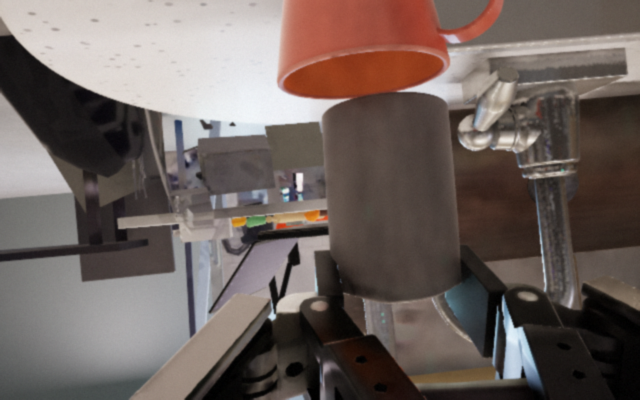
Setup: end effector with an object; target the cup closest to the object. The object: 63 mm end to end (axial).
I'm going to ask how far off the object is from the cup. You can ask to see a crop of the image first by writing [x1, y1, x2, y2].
[210, 0, 550, 340]
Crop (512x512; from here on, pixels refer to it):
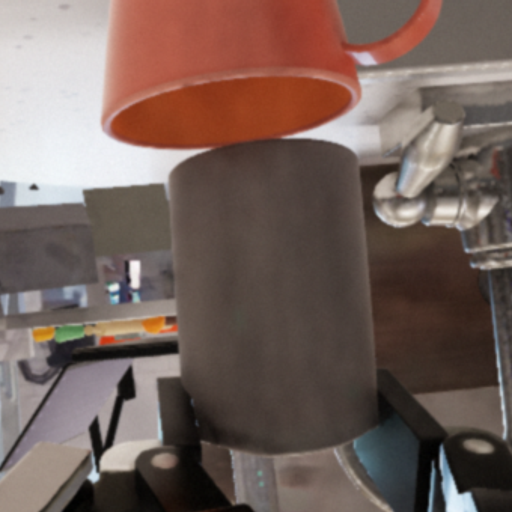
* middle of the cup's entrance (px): [229, 118]
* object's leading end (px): [261, 170]
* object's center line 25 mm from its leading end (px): [269, 277]
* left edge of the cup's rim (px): [112, 133]
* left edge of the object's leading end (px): [168, 179]
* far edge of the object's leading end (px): [262, 194]
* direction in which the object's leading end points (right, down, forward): [-0.06, -0.99, 0.13]
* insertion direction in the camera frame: [-0.09, -1.00, 0.03]
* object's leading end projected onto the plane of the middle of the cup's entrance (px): [256, 118]
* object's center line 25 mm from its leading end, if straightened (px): [272, 278]
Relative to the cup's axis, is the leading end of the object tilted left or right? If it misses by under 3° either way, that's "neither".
neither
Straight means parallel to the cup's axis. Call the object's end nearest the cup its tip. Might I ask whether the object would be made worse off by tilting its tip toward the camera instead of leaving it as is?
No
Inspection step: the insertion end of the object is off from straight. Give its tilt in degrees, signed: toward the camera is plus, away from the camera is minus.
-6°
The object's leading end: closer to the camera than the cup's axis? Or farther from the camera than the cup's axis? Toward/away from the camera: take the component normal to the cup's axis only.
farther
